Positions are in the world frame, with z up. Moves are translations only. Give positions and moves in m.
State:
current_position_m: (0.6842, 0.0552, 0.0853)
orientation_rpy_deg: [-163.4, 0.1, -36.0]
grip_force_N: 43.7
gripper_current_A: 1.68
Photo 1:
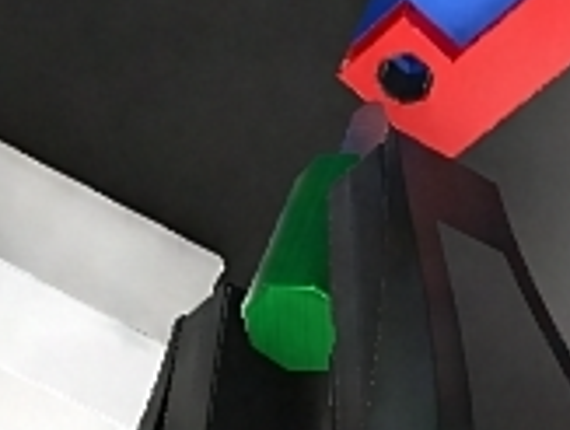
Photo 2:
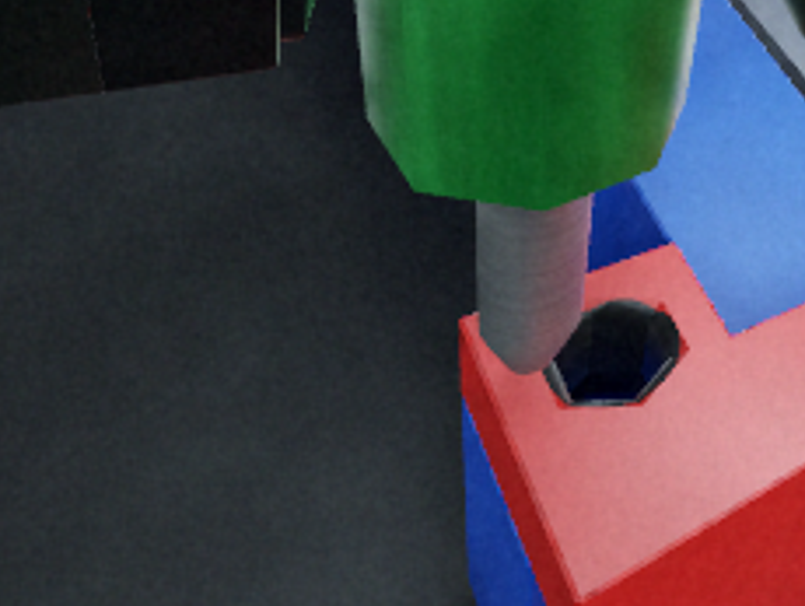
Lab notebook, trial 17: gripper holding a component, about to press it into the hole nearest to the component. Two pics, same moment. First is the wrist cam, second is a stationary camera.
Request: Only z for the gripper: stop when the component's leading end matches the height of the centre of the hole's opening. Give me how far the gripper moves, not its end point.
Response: (0.0000, 0.0000, -0.0030)
